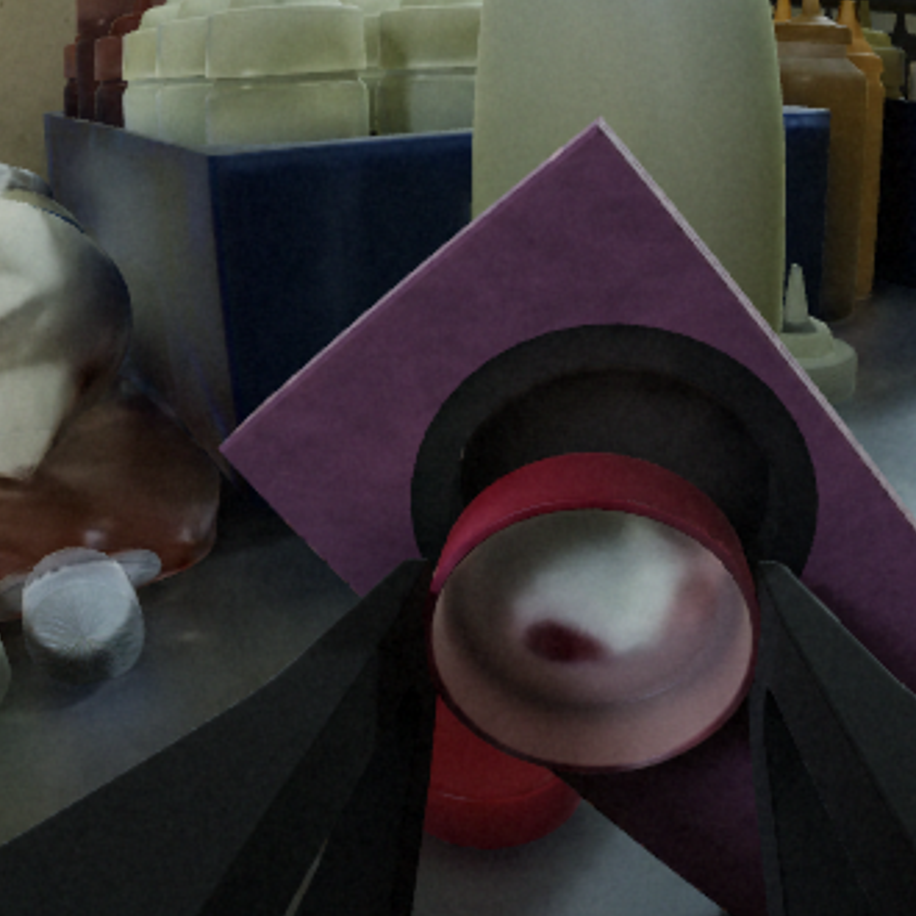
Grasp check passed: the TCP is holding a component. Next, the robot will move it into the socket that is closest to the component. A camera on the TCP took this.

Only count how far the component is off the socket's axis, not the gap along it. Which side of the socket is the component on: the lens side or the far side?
the far side
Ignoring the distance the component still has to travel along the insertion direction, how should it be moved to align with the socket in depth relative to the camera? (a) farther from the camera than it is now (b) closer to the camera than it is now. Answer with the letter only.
b
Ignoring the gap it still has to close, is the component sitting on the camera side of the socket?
No
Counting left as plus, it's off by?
2.0 mm
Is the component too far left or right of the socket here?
left
